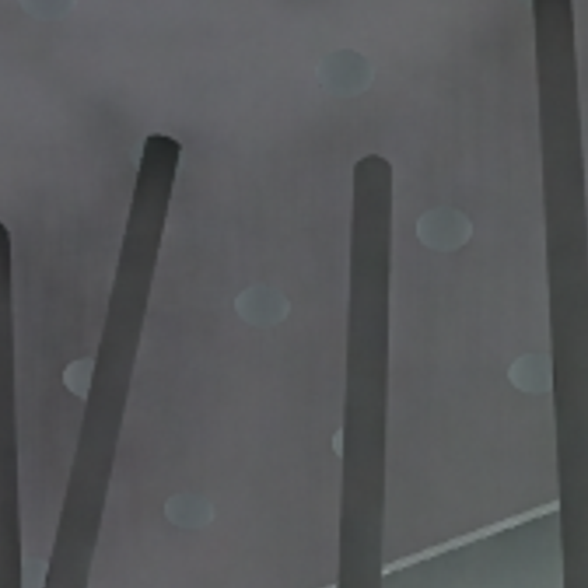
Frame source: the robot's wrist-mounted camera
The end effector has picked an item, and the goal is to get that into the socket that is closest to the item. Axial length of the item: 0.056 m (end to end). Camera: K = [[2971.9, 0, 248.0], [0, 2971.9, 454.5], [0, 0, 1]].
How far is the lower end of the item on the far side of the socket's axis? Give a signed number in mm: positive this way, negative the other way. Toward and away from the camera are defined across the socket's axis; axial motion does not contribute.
0

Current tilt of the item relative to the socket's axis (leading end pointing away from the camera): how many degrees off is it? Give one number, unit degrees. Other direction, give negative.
-2.8

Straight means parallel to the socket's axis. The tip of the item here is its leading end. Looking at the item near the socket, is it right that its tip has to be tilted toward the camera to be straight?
No

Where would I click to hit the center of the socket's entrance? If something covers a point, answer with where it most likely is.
(345, 73)

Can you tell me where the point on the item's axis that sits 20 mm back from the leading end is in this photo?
(363, 488)

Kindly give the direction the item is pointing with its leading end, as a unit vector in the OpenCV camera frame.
[0.05, -0.70, 0.72]

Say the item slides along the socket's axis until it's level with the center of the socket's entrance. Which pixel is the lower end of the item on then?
(379, 74)
